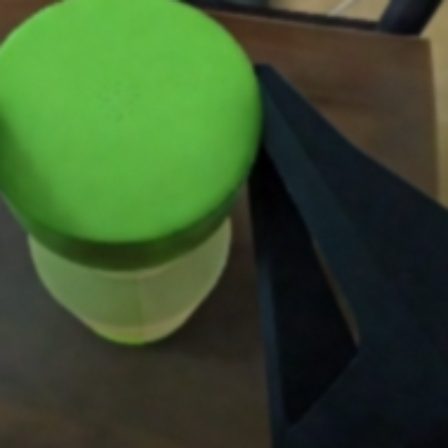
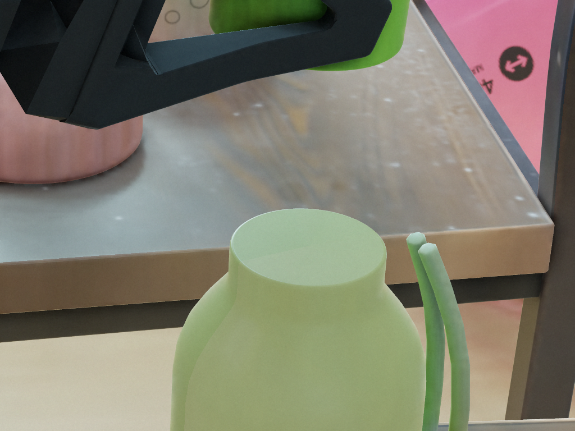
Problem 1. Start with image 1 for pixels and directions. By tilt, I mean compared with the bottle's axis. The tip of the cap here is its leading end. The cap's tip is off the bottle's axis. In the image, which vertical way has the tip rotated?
Down

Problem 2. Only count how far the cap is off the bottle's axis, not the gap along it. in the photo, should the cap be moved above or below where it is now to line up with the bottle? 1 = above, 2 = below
1

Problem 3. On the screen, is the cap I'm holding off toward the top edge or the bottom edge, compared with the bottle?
bottom

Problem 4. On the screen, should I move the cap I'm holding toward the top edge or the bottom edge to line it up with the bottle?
top
